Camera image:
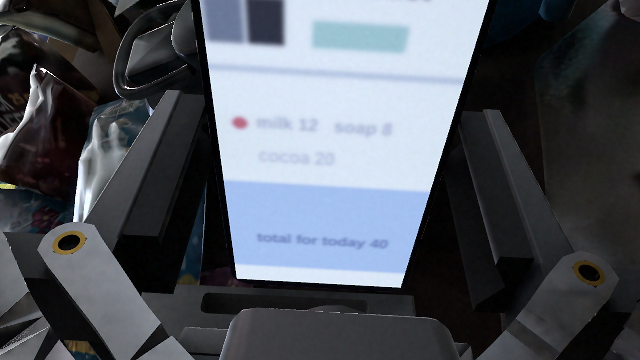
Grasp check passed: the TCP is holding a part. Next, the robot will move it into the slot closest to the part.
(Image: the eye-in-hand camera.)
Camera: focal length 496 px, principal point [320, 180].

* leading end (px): [318, 281]
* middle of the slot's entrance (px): [285, 306]
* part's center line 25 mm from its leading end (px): [321, 246]
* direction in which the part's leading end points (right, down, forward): [-0.05, 0.69, 0.72]
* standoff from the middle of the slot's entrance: 18 mm
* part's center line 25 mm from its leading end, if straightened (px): [321, 244]
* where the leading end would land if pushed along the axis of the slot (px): [317, 303]
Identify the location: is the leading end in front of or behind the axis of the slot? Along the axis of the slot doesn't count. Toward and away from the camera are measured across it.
behind
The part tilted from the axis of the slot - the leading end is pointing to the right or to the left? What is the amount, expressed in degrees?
0.4° left
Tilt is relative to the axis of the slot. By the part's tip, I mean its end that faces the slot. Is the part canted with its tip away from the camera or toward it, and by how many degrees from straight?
Tip away from the camera, 1.5°
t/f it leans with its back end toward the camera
true
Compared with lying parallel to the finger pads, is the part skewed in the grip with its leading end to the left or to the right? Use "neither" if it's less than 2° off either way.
neither
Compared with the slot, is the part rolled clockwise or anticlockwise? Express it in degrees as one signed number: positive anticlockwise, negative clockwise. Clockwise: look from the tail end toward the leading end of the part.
-0.2
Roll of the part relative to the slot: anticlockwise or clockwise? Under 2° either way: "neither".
neither
